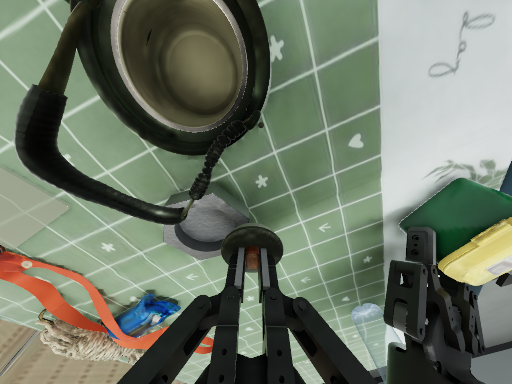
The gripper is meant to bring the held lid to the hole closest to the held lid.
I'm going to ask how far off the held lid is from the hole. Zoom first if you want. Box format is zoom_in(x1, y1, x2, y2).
zoom_in(170, 120, 420, 370)
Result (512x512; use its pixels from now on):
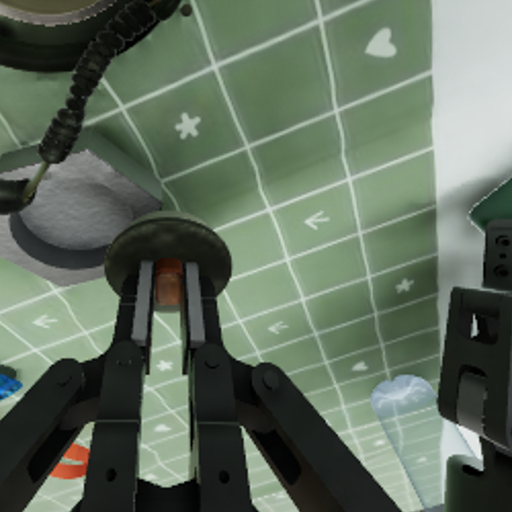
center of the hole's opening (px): (73, 227)
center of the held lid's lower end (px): (168, 249)
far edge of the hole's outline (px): (74, 269)
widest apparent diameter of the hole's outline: 126 px
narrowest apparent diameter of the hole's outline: 92 px
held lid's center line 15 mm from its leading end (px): (168, 273)
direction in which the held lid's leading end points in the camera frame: [-0.01, -0.48, 0.88]
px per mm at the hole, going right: 2.1
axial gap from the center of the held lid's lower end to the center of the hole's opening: 10.4 mm
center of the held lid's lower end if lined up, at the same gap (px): (69, 242)
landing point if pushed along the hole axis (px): (167, 234)
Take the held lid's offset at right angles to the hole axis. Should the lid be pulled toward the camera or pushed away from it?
pulled
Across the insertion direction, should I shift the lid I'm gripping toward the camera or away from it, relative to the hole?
I should shift it toward the camera.
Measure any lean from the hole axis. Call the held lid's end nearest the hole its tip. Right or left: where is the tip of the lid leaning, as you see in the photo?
right
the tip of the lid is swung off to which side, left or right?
right
